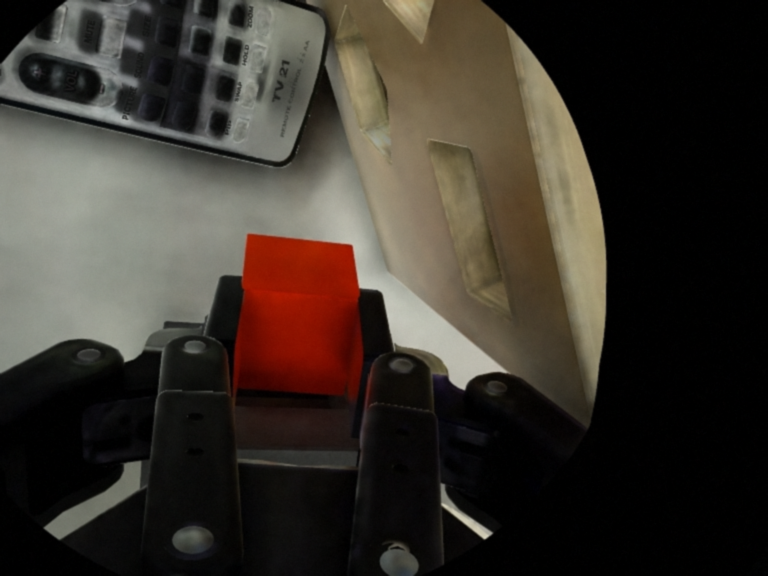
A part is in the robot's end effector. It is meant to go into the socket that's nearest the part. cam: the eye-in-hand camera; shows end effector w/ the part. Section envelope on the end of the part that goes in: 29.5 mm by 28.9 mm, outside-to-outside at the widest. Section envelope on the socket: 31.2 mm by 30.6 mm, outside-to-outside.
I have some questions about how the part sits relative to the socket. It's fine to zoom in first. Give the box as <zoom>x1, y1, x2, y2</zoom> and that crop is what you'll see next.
<zoom>100, 180, 390, 470</zoom>
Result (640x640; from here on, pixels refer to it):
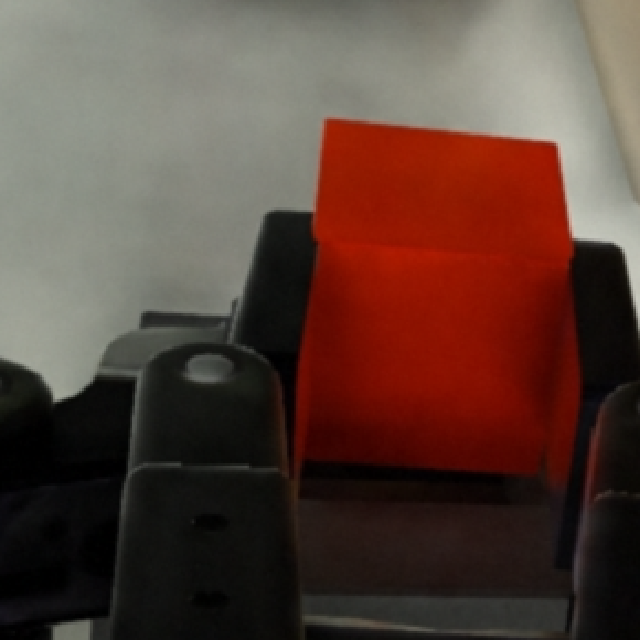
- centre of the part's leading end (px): (416,394)
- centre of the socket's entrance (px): (412,453)
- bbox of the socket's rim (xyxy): [286, 405, 552, 507]
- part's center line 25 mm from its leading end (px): (441,222)
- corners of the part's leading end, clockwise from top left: (306,318), (524,337), (538,478), (291,460)
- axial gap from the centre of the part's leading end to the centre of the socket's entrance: 8.9 mm
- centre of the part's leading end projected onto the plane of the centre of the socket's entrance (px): (409,461)
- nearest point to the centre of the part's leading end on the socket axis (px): (419,387)
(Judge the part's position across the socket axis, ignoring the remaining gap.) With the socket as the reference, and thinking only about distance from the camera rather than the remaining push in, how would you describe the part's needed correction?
Further from the camera
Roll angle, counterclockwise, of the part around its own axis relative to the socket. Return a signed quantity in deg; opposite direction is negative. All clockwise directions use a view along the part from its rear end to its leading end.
-4
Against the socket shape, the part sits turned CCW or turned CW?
CW
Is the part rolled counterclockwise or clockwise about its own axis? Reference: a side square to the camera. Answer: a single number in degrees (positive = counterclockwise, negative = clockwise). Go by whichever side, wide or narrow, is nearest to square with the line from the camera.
5
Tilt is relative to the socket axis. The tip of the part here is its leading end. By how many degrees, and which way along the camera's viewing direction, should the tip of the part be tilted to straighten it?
17° toward the camera
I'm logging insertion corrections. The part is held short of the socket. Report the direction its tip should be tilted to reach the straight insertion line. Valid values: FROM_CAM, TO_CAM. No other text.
TO_CAM
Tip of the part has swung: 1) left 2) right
1
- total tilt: 17°
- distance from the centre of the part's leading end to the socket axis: 2.7 mm
